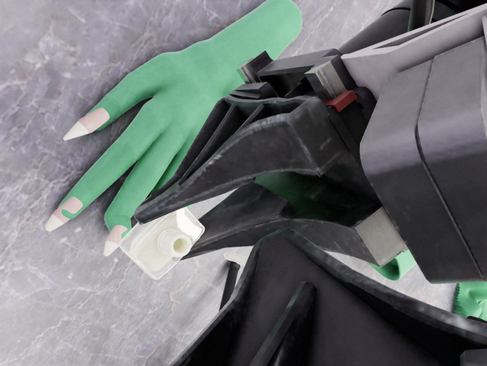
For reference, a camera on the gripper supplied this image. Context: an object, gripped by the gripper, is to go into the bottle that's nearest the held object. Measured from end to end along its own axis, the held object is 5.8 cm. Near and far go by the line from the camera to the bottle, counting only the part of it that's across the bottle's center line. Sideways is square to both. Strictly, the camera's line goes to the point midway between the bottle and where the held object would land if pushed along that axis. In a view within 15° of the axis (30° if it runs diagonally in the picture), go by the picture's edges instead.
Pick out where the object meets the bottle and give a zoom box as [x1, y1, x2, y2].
[170, 200, 280, 310]
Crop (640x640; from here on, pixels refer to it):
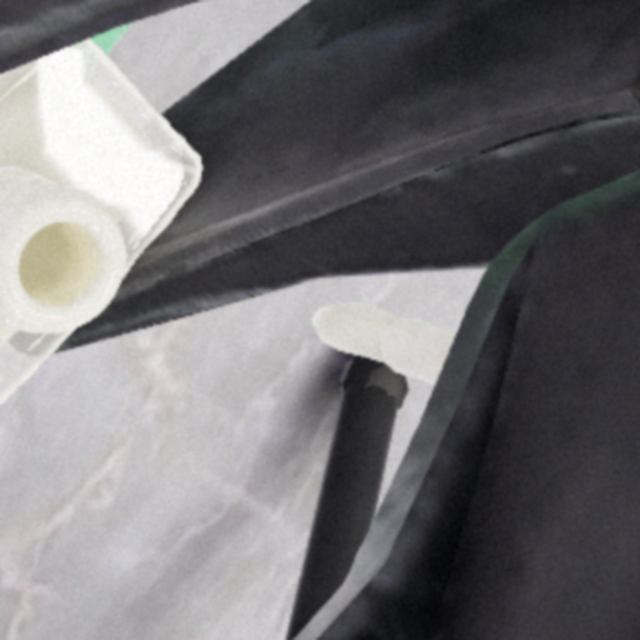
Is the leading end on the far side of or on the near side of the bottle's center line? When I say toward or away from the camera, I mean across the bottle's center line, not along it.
far side
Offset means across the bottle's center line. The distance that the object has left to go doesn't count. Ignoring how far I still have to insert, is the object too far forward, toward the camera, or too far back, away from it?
It's too far back.
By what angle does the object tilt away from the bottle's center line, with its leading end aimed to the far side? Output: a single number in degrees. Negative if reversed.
-1
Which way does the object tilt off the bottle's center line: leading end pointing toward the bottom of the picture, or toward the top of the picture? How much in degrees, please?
up, 1°
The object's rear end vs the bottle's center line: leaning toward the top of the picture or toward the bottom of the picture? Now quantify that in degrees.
down, 1°
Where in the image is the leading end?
(327, 318)
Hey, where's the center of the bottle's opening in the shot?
(62, 264)
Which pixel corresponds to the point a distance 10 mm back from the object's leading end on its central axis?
(401, 343)
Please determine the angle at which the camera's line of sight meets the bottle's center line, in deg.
24°
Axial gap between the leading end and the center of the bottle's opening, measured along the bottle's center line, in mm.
27 mm
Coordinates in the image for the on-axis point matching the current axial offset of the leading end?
(212, 314)
